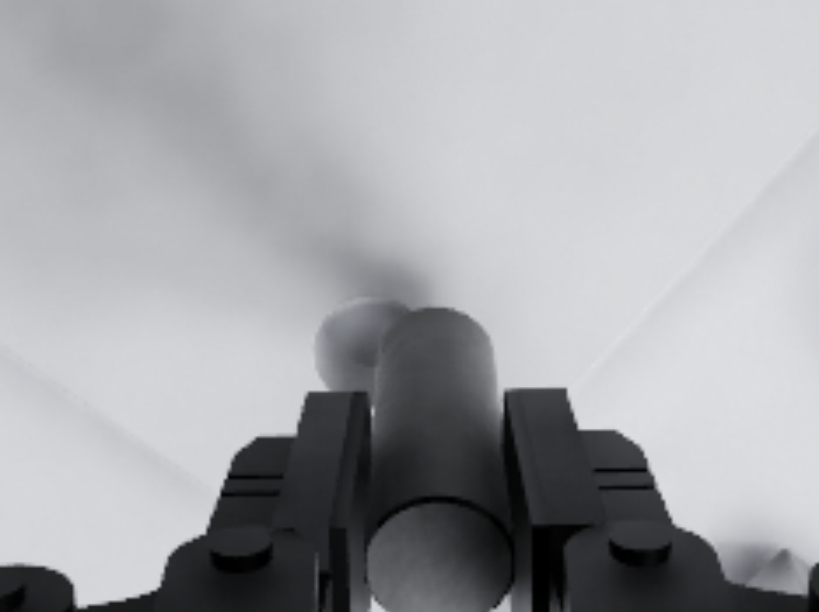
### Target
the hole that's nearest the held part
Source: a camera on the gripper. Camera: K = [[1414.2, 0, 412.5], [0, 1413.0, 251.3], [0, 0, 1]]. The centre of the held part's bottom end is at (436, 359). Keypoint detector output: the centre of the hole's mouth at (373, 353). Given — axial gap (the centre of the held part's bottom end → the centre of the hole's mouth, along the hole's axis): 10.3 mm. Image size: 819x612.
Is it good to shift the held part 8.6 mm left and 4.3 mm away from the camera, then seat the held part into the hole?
Yes. It's already straight, so go ahead.
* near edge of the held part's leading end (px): (439, 305)
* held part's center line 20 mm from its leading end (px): (437, 430)
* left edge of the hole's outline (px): (312, 350)
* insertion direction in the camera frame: [0.02, -0.35, 0.94]
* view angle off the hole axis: 25°
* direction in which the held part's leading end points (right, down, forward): [0.01, -0.35, 0.94]
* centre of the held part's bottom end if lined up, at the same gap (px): (369, 385)
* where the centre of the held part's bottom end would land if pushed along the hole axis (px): (436, 328)
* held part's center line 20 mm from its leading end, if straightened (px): (435, 429)
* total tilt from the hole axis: 0°
